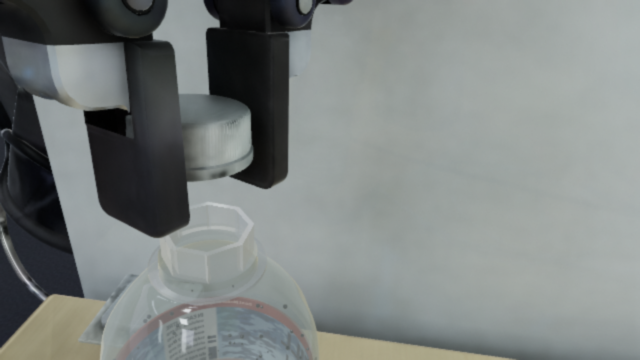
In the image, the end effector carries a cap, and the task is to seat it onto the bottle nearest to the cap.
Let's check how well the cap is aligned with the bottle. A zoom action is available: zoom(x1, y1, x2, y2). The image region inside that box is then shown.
zoom(70, 100, 290, 320)
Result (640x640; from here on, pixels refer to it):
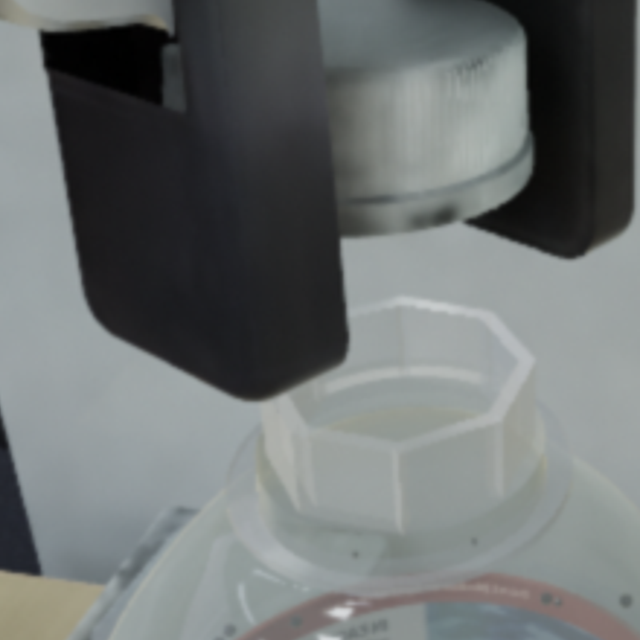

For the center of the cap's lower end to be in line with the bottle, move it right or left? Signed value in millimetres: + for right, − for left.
3

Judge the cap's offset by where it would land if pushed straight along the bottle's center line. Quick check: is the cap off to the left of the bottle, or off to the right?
It's off to the left.

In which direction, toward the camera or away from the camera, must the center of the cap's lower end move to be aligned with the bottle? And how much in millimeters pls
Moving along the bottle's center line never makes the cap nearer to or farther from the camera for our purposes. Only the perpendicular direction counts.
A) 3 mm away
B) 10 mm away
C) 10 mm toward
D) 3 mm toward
D

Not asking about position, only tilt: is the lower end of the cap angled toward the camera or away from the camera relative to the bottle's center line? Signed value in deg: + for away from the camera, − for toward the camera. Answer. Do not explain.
-5
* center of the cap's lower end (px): (354,166)
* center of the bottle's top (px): (399,367)
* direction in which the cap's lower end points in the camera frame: [-0.07, 0.91, 0.41]
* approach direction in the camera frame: [-0.08, 0.87, 0.48]
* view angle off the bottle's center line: 55°
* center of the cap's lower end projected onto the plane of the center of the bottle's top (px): (367,351)
